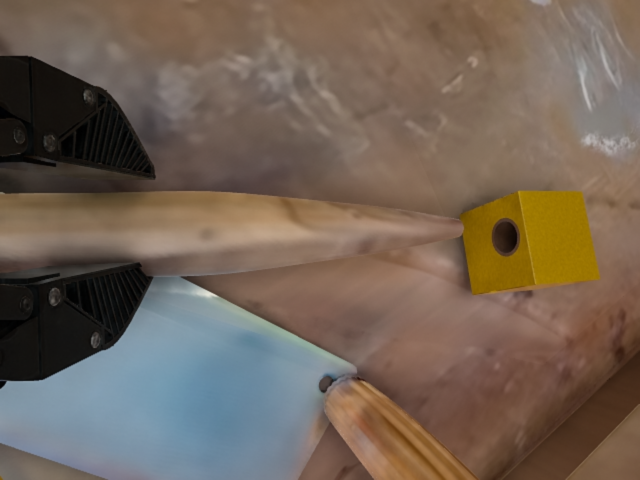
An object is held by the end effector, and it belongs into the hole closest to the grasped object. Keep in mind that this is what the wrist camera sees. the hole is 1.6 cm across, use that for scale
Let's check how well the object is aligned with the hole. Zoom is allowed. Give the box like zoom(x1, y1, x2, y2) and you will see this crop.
zoom(320, 110, 550, 340)
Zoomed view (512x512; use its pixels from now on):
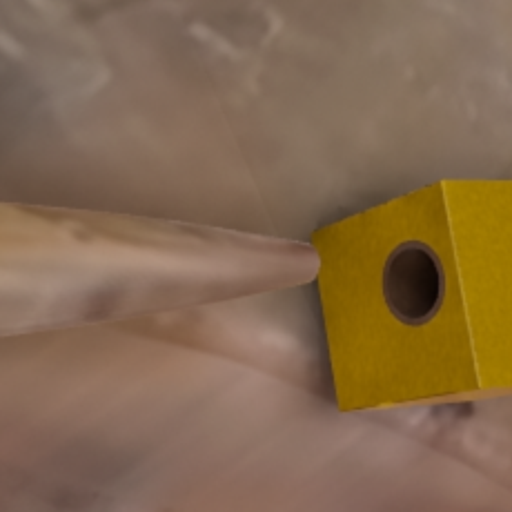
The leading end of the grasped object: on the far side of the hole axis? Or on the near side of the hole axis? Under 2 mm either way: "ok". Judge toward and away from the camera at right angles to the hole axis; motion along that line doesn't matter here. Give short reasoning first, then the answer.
Leading end at (314, 262), hole at (412, 283)
Gap along the axis ≈ 27.2 mm
Pushed straight in, it lands at (411, 260)
Its miss has a component of 0.5 px to the far side
Scale that way ≈ 3.24 px/mm
Offset = 0.5 / 3.24 = 0.2 mm
Final answer: ok
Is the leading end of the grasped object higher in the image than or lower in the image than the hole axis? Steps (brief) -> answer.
Leading end at (314, 262), hole at (412, 283)
Gap along the axis ≈ 27.2 mm
Pushed straight in, it lands at (411, 260)
Its miss has a component of 22.6 px toward the top of the picture
Scale that way ≈ 4.42 px/mm
Offset = 22.6 / 4.42 = 5.1 mm
Final answer: higher
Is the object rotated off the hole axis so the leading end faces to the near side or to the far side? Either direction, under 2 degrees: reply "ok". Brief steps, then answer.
If it were straight, the object would be seen about 51° from end-on
It's seen about 52° from end-on
Its tail end leans 52 - 51 = 1° to the far side, so its leading end points to the near side
Final answer: ok
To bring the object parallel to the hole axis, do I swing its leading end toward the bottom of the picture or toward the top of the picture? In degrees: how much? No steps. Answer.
0 degrees
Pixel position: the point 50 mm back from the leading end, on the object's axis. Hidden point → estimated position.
(109, 266)
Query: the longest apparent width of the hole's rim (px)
71 px
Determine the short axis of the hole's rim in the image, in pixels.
52 px
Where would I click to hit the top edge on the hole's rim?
(411, 247)
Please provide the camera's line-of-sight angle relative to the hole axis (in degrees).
47 degrees
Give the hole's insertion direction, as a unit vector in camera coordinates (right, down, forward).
[0.92, -0.03, 0.40]
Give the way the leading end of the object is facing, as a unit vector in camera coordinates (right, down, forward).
[0.93, -0.02, 0.38]
